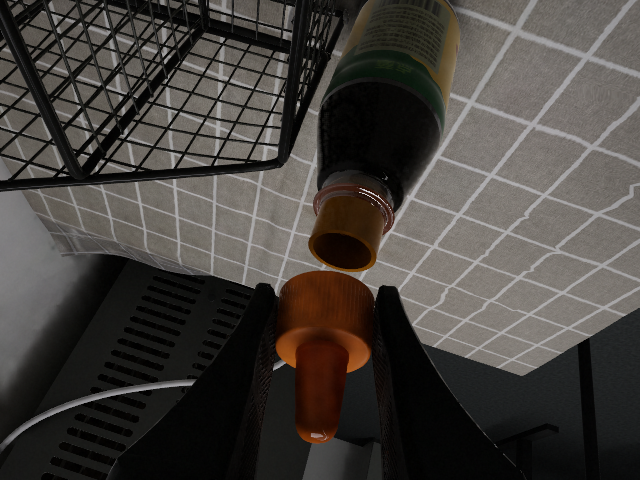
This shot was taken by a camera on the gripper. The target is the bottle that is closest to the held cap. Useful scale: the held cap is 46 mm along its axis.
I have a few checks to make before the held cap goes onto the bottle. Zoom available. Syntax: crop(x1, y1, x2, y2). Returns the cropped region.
crop(130, 140, 470, 480)
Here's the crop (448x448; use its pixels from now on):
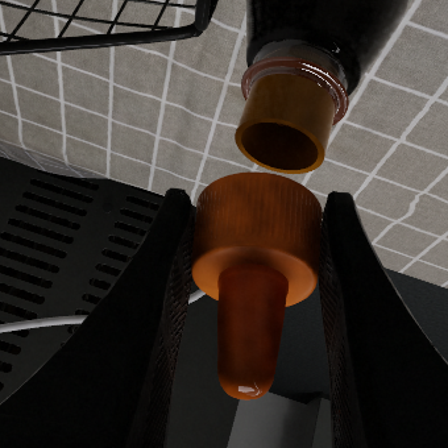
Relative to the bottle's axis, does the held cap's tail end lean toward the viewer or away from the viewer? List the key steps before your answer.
If it were straight, the held cap would be seen about 62° from end-on
It's seen about 54° from end-on
Its tail end leans 62 - 54 = 8° toward the viewer, so its leading end points away from the viewer
=> Toward
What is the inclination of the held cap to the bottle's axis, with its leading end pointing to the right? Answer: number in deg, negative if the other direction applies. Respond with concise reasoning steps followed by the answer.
Leading end at (259, 211)
30 mm back along its center line: (249, 322)
If it were straight, that would be at (225, 325)
The difference has a component of 21.7 px to the right
At about 4.51 px/mm, that's 21.7 / 4.51 = 4.8 mm
Its tail end leans asin(4.8 / 30) = 9° that way, so its leading end points to the left
=> -9
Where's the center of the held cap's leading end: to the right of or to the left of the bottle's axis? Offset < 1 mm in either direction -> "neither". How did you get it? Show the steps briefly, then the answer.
Leading end at (259, 211), bottle at (279, 147)
Gap along the axis ≈ 20.1 mm
Pushed straight on, it lands at (278, 147)
Its miss has a component of 0.9 px to the left
Scale that way ≈ 3.68 px/mm
Offset = 0.9 / 3.68 = 0.2 mm
=> neither
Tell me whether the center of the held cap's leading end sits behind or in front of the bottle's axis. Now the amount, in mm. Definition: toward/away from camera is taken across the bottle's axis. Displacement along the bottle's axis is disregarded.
Behind, 0.2 mm
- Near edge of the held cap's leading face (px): (269, 171)
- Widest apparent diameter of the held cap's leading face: 126 px
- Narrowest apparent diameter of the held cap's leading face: 75 px
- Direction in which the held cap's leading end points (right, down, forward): [0.08, -0.72, 0.69]
